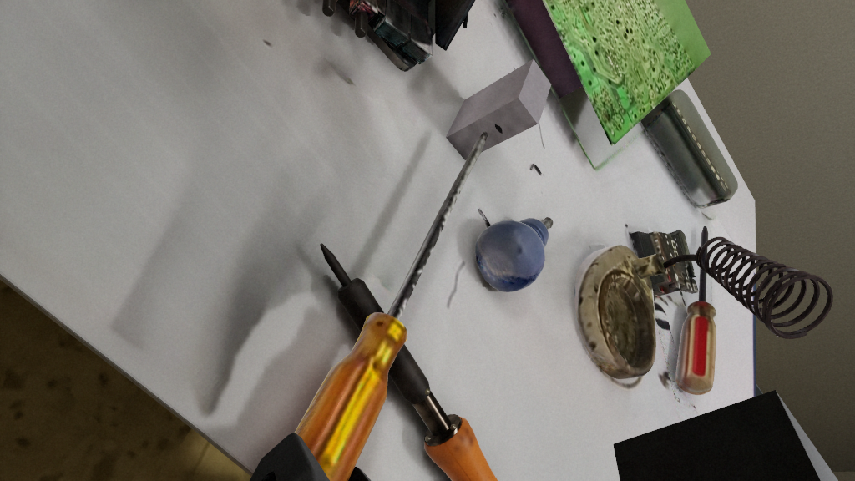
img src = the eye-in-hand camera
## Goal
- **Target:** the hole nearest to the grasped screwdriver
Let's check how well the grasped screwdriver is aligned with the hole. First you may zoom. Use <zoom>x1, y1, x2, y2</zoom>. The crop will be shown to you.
<zoom>450, 90, 550, 190</zoom>
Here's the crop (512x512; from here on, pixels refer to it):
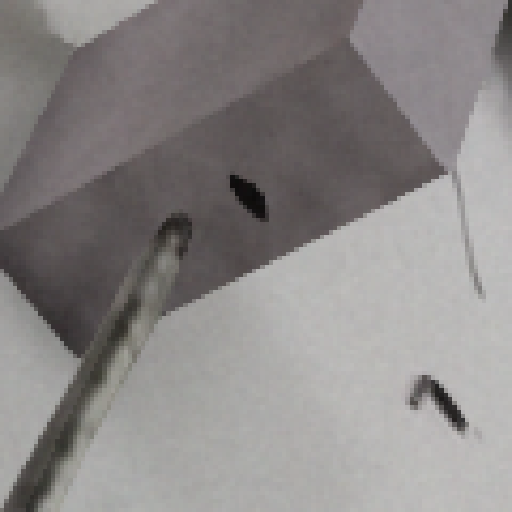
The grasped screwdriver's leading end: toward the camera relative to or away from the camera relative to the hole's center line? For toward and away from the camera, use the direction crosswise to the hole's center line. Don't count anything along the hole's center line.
away
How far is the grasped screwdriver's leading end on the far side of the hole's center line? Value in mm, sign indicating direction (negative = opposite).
1.9
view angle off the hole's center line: 36°
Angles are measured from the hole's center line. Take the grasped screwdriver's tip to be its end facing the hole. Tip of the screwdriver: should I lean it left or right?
Left.
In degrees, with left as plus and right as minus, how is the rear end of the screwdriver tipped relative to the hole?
+3°
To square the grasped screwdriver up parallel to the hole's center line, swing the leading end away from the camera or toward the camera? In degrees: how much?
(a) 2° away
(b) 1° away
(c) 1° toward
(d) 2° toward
a
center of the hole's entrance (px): (250, 196)
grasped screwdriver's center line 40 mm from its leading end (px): (55, 465)
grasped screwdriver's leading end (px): (184, 217)
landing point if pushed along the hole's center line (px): (195, 191)
